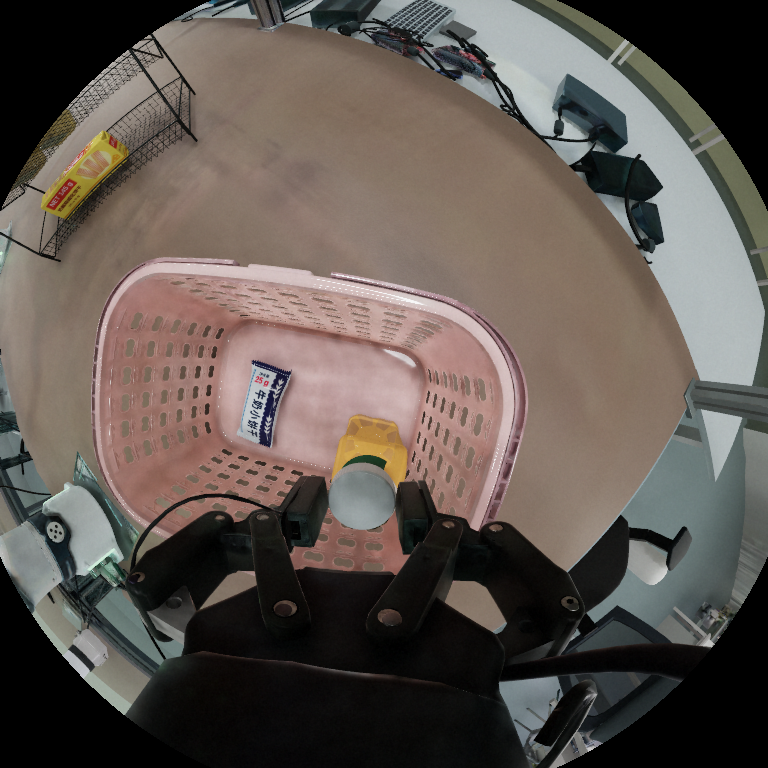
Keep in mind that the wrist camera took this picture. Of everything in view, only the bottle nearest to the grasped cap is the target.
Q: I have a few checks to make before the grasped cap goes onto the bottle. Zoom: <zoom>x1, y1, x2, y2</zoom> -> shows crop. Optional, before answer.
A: <zoom>300, 410, 440, 550</zoom>
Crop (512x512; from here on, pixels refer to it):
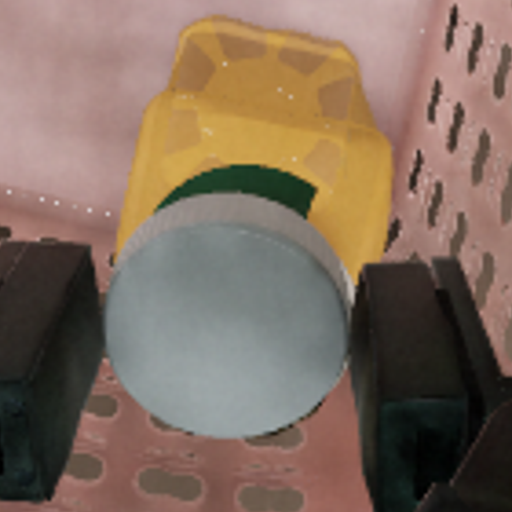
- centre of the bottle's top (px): [241, 359]
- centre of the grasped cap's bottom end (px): [228, 303]
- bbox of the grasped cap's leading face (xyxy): [109, 192, 348, 405]
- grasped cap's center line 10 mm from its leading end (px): [225, 329]
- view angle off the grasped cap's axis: 24 deg
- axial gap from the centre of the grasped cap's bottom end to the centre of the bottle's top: 3.2 mm
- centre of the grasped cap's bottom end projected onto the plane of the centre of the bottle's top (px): [229, 295]
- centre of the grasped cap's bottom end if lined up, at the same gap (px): [241, 368]
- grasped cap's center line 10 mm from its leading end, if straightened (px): [225, 331]

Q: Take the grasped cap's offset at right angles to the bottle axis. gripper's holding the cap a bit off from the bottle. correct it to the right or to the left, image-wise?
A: to the right

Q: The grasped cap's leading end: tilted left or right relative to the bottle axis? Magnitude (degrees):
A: right, 1 deg

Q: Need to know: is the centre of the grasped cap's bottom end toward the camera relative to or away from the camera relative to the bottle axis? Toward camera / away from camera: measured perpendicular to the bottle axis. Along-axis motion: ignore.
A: toward

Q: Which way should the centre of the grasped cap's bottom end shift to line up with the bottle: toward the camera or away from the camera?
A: away
